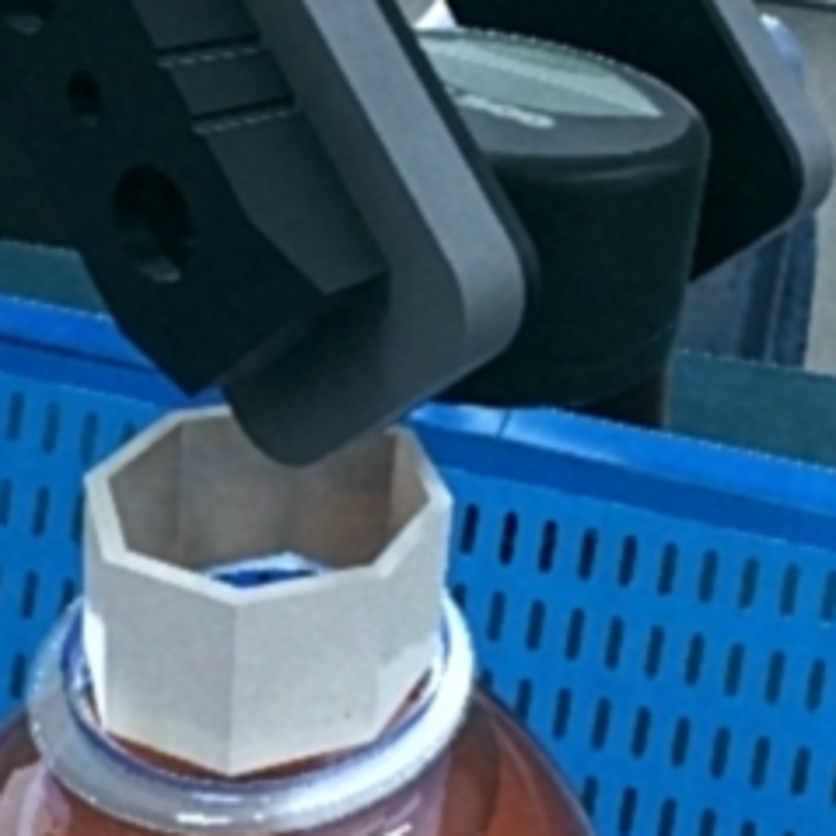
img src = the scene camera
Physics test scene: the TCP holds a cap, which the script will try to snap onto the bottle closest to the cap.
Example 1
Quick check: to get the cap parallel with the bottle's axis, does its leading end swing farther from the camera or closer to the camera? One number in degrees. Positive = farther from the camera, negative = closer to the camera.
2
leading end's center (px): (468, 307)
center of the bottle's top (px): (273, 489)
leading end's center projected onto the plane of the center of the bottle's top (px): (453, 457)

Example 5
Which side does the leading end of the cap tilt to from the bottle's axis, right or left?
left

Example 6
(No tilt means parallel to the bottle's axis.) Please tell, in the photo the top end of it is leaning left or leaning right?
right
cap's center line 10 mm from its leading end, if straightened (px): (481, 181)
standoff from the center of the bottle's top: 1.29 cm

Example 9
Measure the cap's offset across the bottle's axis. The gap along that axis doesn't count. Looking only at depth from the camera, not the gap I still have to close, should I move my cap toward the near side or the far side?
Toward the near side.
